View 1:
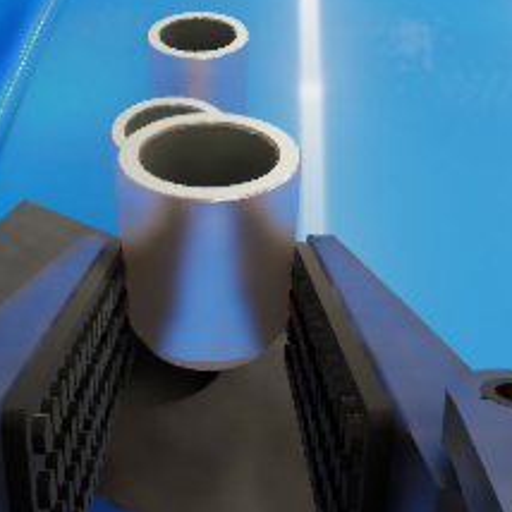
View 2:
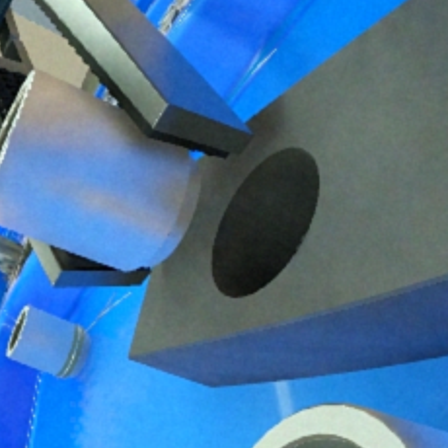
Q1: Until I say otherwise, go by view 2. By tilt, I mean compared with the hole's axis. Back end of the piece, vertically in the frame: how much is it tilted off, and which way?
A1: 3°, down
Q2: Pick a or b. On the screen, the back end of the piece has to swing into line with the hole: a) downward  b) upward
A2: b
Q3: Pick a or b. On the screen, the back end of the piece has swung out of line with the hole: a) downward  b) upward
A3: a
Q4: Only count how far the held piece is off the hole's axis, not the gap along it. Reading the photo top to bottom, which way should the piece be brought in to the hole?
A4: Toward the top
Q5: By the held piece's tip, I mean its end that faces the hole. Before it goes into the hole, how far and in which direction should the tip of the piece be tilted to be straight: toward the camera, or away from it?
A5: 6° toward the camera
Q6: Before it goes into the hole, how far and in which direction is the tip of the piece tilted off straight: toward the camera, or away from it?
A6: 6° away from the camera
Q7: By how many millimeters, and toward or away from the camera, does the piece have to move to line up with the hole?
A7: 10.6 mm toward the camera.
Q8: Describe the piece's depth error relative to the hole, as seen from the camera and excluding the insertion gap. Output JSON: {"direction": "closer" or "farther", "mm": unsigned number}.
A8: {"direction": "farther", "mm": 10.6}
